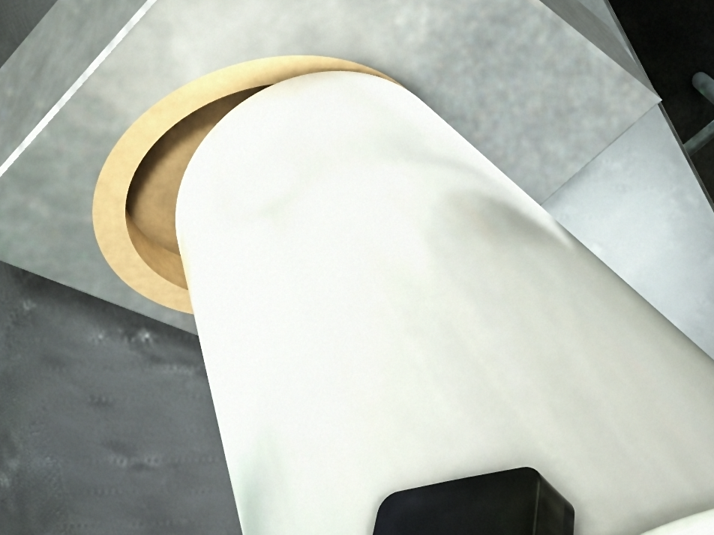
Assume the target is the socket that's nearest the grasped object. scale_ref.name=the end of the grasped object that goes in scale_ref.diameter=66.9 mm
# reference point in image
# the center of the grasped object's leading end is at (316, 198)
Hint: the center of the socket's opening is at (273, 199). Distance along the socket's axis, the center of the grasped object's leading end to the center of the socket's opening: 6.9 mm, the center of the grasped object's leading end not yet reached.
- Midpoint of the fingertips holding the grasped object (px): (499, 514)
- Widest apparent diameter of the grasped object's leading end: 284 px
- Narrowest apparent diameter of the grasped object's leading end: 232 px
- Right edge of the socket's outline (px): (411, 153)
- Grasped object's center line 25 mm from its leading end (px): (351, 257)
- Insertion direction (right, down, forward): [-0.27, -0.66, 0.70]
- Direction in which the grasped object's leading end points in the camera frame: [-0.34, -0.48, 0.81]
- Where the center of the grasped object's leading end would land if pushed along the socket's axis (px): (309, 178)
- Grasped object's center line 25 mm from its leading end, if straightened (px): (344, 277)

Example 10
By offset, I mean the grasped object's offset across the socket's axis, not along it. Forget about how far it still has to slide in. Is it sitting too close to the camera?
Yes

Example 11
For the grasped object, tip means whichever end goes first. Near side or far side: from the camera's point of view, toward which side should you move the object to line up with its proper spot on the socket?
Far side

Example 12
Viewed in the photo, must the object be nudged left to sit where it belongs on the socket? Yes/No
Yes

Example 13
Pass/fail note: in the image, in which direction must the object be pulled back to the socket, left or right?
Left

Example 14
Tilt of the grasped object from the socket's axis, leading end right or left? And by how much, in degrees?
6° left

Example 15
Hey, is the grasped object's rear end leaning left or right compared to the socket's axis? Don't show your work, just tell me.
Right

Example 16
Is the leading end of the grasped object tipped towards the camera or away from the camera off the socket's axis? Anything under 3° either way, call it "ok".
Away

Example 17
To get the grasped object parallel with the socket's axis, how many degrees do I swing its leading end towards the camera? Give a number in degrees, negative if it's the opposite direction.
11
